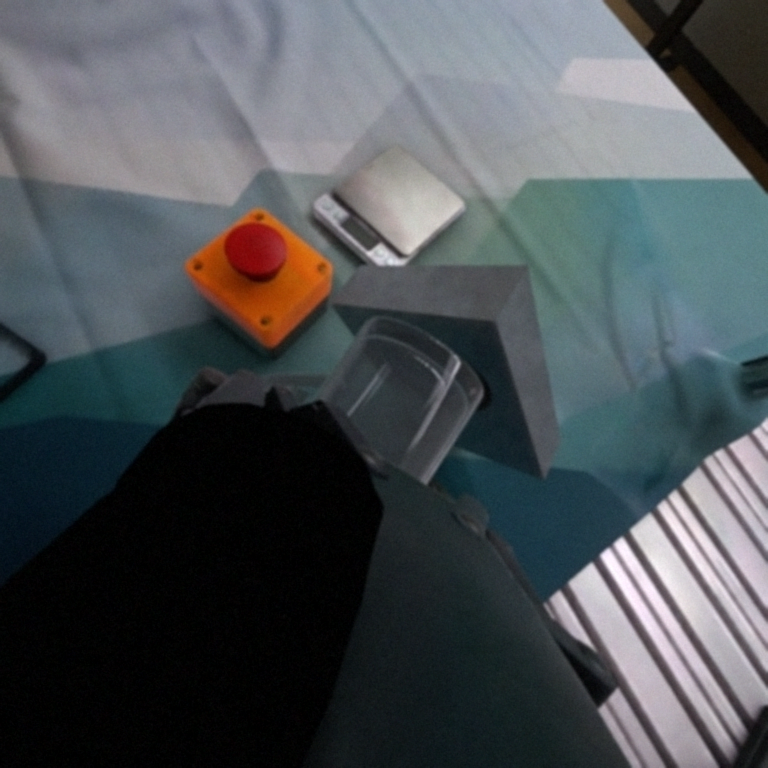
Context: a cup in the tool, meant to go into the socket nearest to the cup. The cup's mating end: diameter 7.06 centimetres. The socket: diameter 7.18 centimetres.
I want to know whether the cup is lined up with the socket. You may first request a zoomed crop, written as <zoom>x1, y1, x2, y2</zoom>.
<zoom>290, 140, 580, 430</zoom>
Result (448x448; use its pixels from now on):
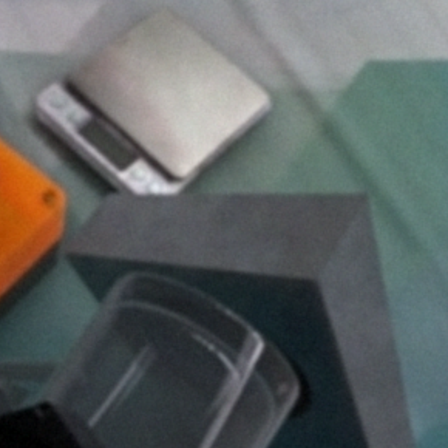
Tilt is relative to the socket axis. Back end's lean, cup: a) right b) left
b
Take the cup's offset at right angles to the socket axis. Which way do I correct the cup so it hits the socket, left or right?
right
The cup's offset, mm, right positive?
-9 mm
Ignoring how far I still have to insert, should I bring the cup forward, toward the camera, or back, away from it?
I should bring it back.
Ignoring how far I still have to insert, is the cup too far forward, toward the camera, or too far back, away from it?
It's too far forward.
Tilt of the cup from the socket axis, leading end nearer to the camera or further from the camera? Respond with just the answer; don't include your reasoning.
Nearer
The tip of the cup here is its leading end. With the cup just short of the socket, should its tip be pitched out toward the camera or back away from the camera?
Back away from the camera
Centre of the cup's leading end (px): (204, 341)
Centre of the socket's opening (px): (220, 363)
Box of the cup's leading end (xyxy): [118, 270, 300, 402]
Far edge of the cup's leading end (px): (191, 367)
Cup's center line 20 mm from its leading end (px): (172, 389)
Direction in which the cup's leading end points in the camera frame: [0.55, -0.80, 0.22]
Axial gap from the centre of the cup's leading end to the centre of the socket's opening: 7 mm
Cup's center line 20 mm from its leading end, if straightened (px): (174, 388)
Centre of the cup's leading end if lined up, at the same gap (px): (212, 377)
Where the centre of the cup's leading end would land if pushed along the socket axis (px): (214, 326)
